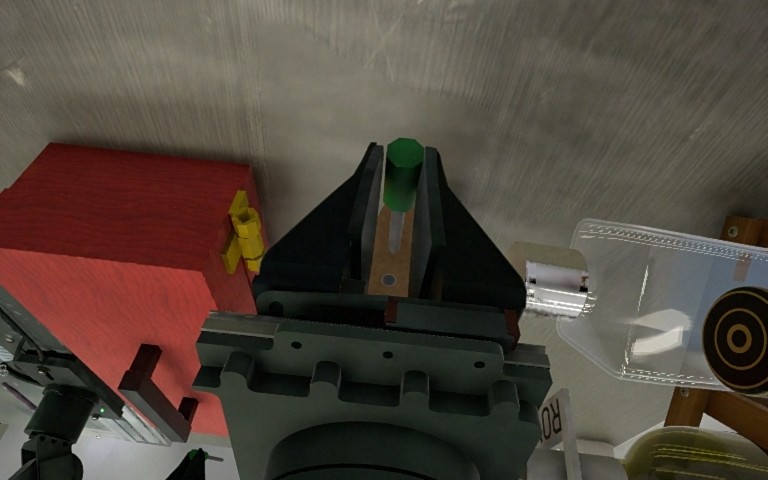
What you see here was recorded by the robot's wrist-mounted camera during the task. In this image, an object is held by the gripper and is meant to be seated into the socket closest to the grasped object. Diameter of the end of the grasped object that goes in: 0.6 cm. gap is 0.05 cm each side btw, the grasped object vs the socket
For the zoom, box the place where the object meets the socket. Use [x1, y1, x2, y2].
[340, 200, 440, 300]
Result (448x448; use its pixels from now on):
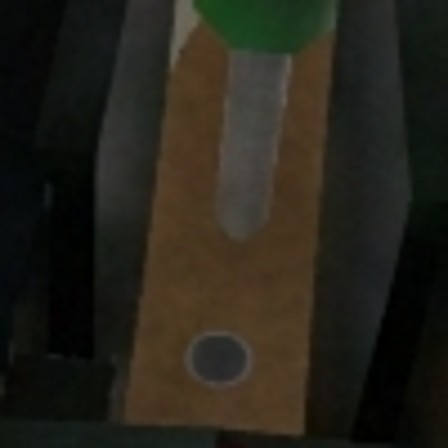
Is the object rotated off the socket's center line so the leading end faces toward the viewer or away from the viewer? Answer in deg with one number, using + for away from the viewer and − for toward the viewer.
10
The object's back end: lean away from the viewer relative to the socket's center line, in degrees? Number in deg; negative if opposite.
-10
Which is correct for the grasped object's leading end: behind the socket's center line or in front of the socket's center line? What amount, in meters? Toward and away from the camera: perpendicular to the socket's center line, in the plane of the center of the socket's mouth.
0.007 m behind
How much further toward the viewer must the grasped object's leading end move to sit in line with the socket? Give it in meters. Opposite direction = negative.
0.007
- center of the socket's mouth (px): (218, 358)
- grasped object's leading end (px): (239, 228)
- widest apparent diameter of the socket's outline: 59 px
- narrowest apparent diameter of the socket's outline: 49 px
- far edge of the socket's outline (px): (221, 334)
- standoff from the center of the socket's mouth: 0.017 m
